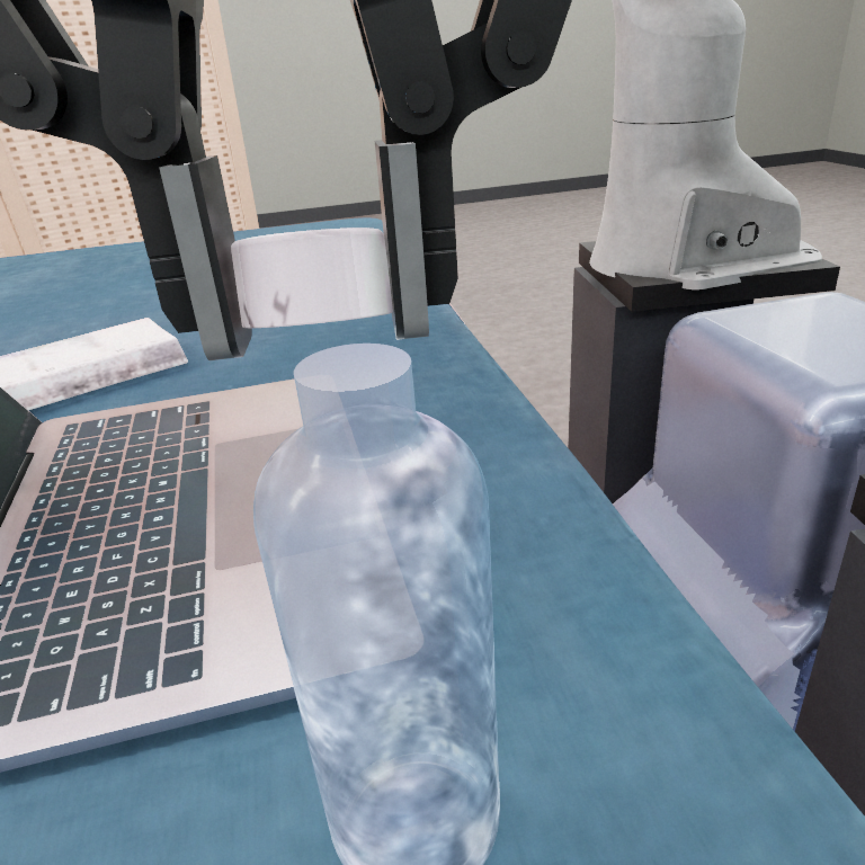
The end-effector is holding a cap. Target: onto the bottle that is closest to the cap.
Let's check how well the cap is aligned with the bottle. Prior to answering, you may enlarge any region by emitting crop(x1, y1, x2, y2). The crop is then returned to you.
crop(200, 140, 500, 440)
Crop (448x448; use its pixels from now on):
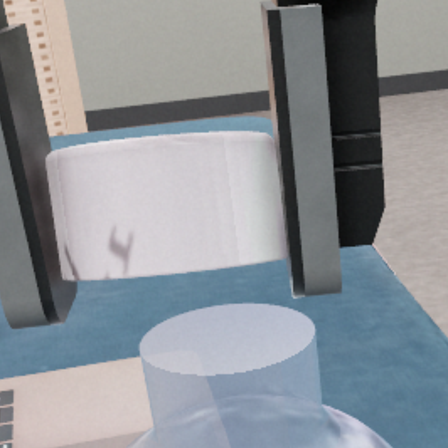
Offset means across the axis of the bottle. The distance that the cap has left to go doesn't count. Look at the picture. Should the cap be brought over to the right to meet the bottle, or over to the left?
right
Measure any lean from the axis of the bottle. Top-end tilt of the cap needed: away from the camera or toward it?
The top end needs tilting 17° toward the camera.
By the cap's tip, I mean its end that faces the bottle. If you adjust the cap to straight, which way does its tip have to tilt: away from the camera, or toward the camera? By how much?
Away from the camera, 17 degrees
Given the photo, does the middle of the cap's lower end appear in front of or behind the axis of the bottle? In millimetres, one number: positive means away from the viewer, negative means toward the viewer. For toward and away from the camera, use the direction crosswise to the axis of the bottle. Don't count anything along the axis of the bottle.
1.5
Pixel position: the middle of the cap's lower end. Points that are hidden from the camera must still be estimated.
(177, 268)
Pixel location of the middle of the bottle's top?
(227, 336)
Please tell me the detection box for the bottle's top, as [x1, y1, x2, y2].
[140, 303, 313, 375]
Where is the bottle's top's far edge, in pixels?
(222, 304)
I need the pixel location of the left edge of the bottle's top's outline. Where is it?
(138, 348)
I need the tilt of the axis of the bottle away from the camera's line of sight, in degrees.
67
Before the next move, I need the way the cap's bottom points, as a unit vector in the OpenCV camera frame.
[0.09, 0.97, 0.21]
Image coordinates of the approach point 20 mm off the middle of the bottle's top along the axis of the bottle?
(210, 204)
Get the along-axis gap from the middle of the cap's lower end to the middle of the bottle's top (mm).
10.9
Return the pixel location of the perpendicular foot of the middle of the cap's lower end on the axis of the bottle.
(218, 266)
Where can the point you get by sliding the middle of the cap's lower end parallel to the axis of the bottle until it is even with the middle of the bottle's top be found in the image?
(187, 337)
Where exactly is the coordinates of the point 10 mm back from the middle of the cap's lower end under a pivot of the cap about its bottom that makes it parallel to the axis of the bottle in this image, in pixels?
(167, 199)
